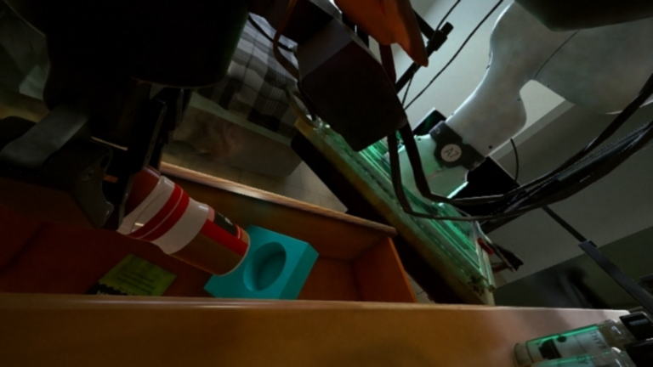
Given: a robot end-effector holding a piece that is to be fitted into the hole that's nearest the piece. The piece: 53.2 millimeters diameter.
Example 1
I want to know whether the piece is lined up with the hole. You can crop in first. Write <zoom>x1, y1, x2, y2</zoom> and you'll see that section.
<zoom>80, 87, 360, 367</zoom>
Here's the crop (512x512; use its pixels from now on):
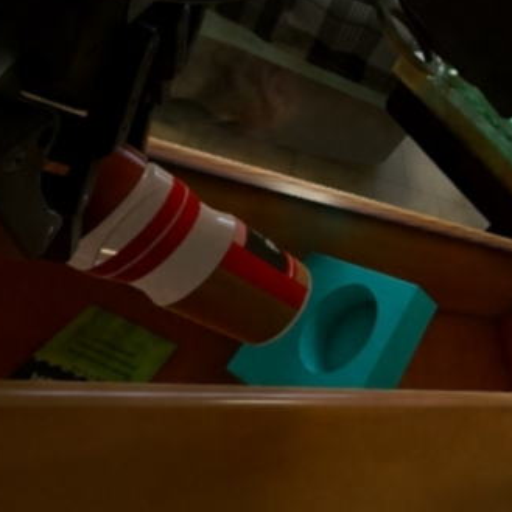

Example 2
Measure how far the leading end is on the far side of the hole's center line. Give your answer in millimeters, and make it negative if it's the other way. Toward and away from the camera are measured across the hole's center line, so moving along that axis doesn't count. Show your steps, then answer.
Leading end at (278, 303), hole at (337, 325)
Gap along the axis ≈ 26.9 mm
Pushed straight in, it lands at (306, 321)
Its miss has a component of 27.5 px away from the camera
Scale that way ≈ 1.03 px/mm
Offset = 27.5 / 1.03 = 26.7 mm
Answer: 26.7

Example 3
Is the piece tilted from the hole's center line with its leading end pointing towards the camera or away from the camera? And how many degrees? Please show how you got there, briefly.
Leading end at (278, 303)
50 mm back along its center line: (211, 266)
If it were straight, that would be at (215, 261)
The difference has a component of 0.7 px towards the camera
At about 0.87 px/mm, that's 0.7 / 0.87 = 0.8 mm
Its rear end leans asin(0.8 / 50) = 1° that way, so its leading end points away from the camera
Answer: Away, 1°
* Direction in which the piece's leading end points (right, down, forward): [0.42, 0.61, 0.67]
